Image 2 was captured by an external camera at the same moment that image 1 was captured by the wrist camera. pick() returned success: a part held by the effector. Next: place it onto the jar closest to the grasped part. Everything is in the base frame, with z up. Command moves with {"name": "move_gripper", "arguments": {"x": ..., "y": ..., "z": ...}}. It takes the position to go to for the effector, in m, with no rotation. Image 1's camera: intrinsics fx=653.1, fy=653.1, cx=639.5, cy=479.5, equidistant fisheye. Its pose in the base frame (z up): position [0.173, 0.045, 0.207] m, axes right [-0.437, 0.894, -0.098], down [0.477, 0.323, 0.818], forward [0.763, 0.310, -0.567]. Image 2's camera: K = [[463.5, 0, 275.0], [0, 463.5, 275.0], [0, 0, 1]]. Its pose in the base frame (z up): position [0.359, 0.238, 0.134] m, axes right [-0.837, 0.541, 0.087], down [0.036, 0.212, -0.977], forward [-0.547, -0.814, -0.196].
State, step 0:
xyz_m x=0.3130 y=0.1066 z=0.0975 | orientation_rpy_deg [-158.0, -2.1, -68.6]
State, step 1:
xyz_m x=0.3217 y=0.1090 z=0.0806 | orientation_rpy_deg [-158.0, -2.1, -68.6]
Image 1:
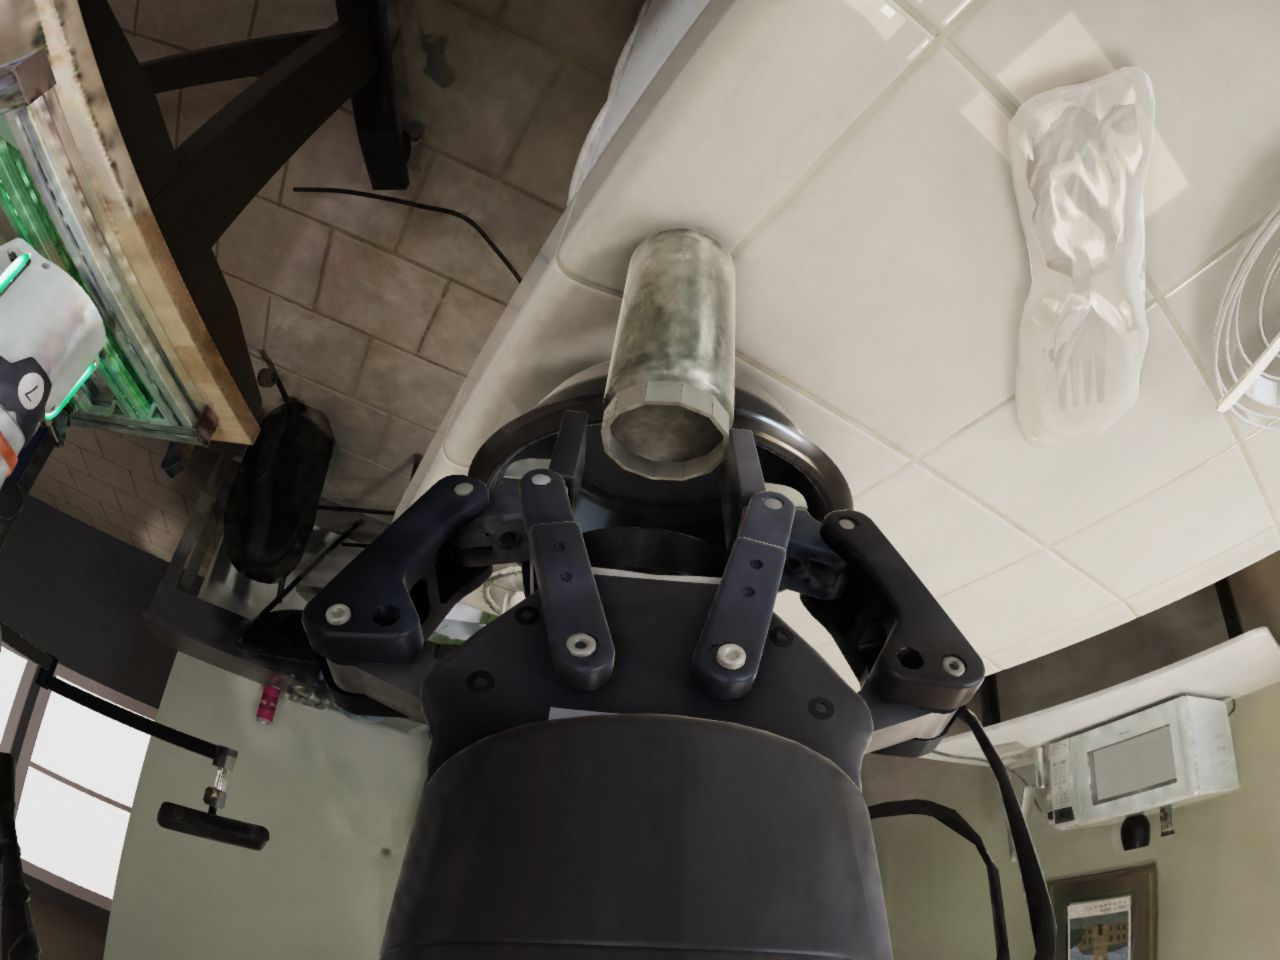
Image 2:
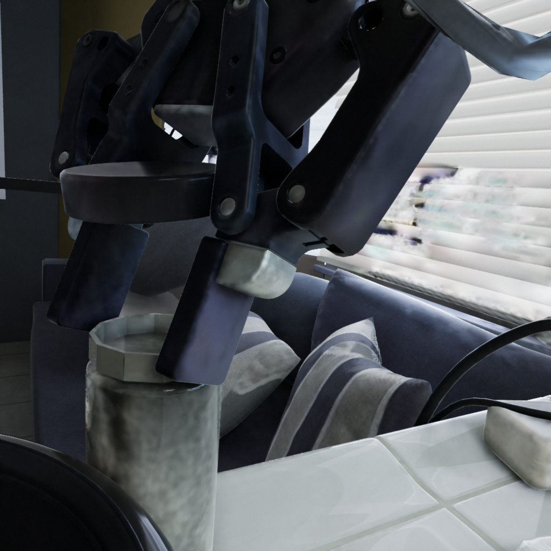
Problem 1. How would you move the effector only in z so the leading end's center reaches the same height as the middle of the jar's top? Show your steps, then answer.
Now at x=0.3217 y=0.1090 z=0.0806
Move by x=0.0000 y=0.0000 z=-0.0371
x: 0.3217 + 0.0000 = 0.3217
y: 0.1090 + 0.0000 = 0.1090
z: 0.0806 - 0.0371 = 0.0435
=> {"name": "move_gripper", "arguments": {"x": 0.3217, "y": 0.1090, "z": 0.0435}}
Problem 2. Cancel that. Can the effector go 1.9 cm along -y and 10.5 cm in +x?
{"name": "move_gripper", "arguments": {"x": 0.4267, "y": 0.0900, "z": 0.0806}}
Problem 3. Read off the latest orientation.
[-158.0, -2.1, -68.6]
